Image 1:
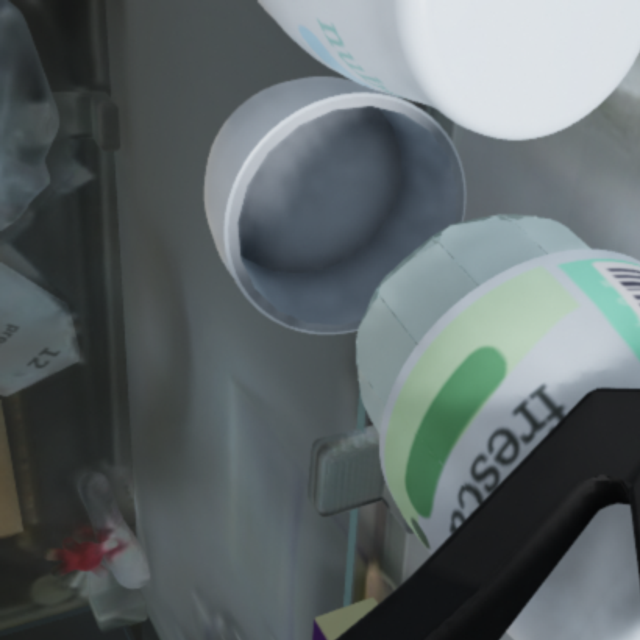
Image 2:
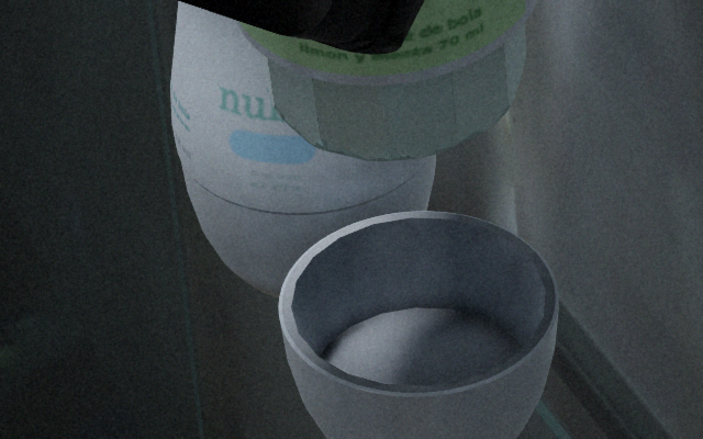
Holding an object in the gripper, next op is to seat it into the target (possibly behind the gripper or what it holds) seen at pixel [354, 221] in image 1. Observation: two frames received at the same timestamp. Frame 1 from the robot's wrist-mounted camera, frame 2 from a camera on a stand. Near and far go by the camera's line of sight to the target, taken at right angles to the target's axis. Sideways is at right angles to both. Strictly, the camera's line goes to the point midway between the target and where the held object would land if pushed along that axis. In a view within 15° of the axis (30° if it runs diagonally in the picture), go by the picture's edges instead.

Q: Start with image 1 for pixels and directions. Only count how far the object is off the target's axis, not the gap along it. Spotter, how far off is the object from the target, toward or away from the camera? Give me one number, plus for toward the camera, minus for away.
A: +2.4 mm
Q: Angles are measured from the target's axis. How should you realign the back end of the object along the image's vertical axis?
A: Tilt it up
